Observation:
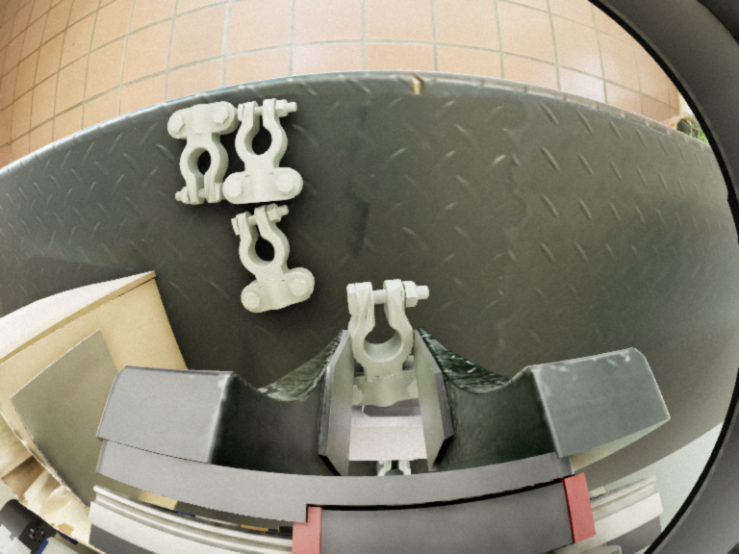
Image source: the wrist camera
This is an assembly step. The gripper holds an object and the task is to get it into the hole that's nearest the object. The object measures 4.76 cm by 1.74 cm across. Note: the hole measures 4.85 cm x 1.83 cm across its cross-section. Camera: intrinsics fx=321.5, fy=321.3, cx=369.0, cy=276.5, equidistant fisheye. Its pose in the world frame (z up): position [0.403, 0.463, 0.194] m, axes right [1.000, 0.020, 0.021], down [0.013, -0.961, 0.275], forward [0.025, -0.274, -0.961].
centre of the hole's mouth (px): x=409, y=402
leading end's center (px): x=383, y=396
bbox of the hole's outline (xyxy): [362, 386, 457, 417]
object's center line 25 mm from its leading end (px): x=381, y=356
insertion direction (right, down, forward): [-0.02, 0.86, 0.52]
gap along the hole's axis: 0.0047 m
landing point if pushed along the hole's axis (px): x=382, y=401
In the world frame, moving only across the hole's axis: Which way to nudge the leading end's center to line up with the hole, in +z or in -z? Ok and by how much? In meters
0.0004 m +z
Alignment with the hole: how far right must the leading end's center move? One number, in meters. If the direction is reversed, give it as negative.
0.0135
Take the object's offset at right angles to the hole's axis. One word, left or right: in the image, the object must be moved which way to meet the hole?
right
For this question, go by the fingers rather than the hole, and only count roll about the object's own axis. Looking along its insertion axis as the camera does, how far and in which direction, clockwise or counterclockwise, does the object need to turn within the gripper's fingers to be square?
It needs to turn 7° clockwise in the fingers.
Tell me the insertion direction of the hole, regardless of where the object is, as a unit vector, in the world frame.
[0.00, -0.97, -0.26]
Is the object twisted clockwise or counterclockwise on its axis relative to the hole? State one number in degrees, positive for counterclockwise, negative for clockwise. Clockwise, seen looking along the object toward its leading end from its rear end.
6
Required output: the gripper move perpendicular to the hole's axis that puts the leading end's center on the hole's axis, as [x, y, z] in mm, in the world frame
[13.6, -0.1, 0.4]
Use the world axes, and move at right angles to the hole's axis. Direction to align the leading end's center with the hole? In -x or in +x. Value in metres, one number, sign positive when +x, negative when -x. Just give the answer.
0.0136
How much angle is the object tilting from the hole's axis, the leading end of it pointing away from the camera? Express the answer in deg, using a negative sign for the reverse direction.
-10
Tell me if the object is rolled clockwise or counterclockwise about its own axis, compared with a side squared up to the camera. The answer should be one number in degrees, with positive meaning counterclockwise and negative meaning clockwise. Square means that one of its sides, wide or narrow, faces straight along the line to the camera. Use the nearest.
7
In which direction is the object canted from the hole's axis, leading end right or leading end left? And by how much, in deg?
6° right
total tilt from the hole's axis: 12°
